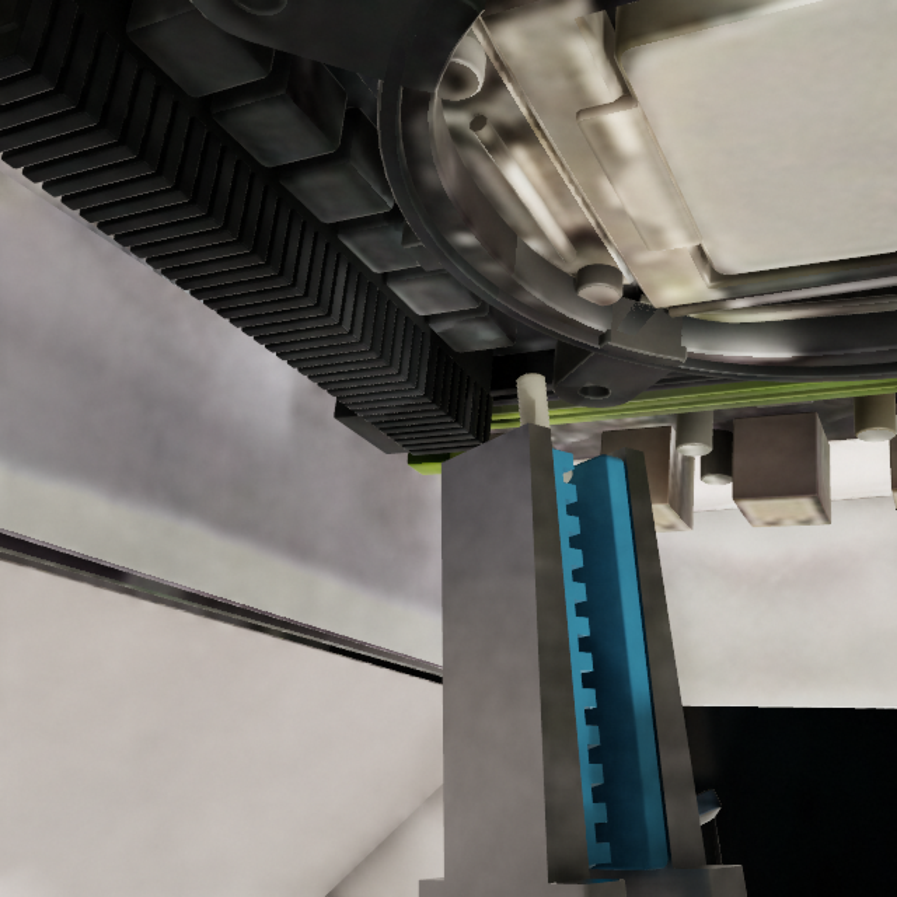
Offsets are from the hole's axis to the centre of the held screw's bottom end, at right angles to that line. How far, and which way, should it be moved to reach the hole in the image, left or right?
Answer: 8.9 mm right
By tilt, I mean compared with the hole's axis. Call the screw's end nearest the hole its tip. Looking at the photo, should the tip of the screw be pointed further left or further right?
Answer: It should be pointed further right.
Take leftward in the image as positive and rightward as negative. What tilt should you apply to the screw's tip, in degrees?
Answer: -8.8°
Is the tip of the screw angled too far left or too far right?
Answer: Too far left
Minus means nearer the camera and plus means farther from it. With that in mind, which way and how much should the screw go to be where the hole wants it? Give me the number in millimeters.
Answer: +8.2 mm
